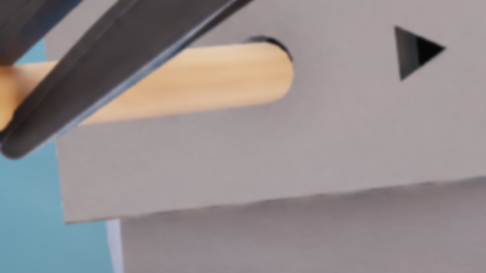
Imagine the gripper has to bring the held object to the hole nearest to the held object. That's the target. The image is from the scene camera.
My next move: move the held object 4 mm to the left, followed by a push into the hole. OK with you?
Yes. It's already straight, so go ahead.

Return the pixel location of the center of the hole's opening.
(260, 69)

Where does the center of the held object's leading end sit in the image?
(263, 72)

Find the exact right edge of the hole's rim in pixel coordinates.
(293, 69)

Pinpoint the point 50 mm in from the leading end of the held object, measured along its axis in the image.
(205, 79)

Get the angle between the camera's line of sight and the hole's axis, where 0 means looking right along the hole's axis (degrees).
7°

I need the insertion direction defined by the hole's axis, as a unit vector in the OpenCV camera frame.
[0.13, 0.01, 0.99]

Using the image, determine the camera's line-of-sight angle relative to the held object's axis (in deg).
7°

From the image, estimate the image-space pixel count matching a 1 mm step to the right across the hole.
8.2

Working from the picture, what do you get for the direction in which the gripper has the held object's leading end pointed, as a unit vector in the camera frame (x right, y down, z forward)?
[0.13, 0.01, 0.99]

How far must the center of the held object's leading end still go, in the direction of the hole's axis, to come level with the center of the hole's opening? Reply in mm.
Unclear from nearly end-on: about 0 to 34 mm. A side view would settle it.

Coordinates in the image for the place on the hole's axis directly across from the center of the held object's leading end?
(233, 71)

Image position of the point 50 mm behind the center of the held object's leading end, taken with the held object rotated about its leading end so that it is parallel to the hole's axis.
(203, 79)

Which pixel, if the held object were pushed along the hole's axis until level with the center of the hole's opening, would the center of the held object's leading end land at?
(289, 69)
